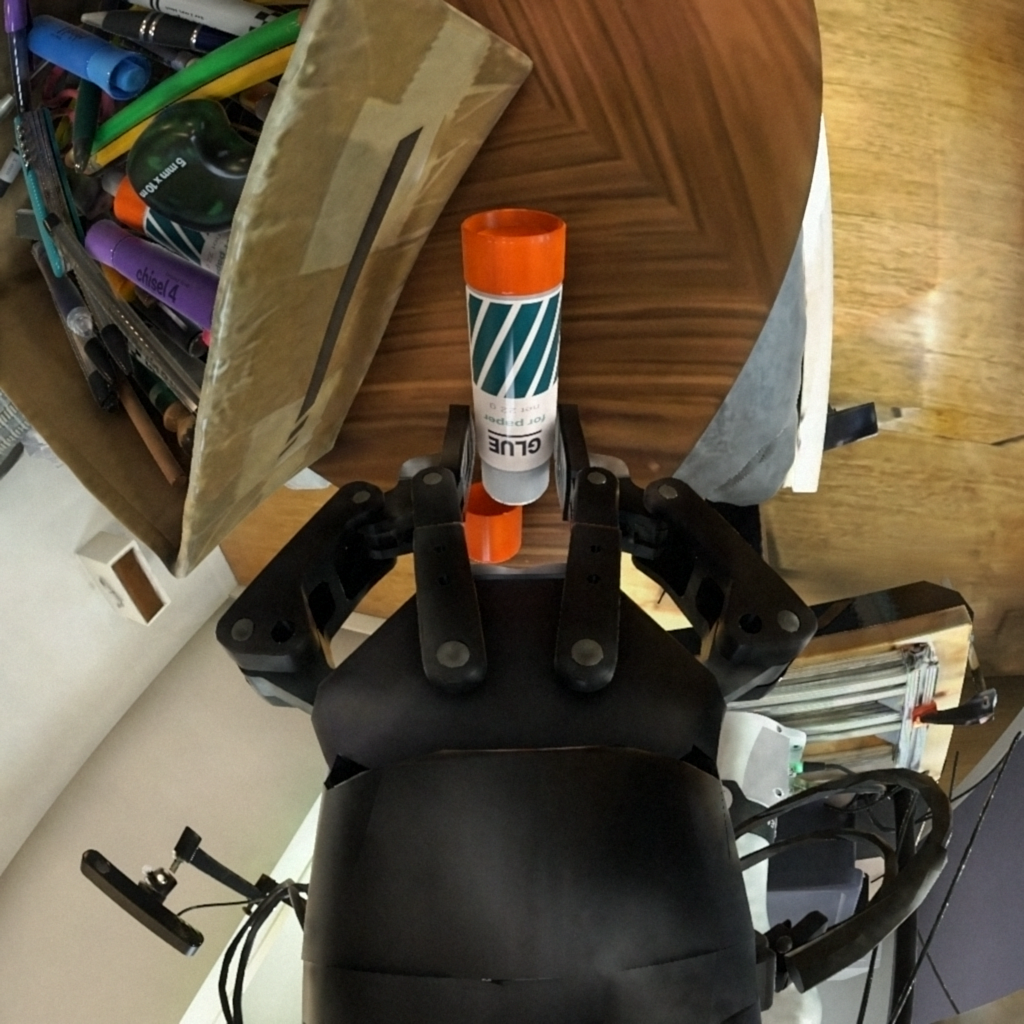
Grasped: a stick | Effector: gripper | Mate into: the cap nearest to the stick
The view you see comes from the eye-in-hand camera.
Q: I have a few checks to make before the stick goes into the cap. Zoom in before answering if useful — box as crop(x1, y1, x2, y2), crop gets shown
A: crop(290, 190, 810, 710)
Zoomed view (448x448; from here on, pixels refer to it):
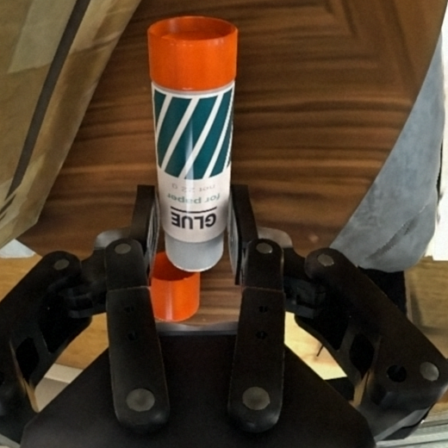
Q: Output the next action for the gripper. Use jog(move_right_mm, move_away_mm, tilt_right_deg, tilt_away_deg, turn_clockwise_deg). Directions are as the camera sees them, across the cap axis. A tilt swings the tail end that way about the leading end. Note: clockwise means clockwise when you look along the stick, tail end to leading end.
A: jog(-10.4, 17.2, 1, 13, 0)
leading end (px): (194, 254)
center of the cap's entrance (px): (171, 265)
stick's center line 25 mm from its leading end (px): (193, 209)
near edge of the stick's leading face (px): (195, 273)
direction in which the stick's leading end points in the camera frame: [0.01, 0.67, 0.75]
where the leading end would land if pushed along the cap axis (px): (194, 286)
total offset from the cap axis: 20 mm
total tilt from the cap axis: 13°
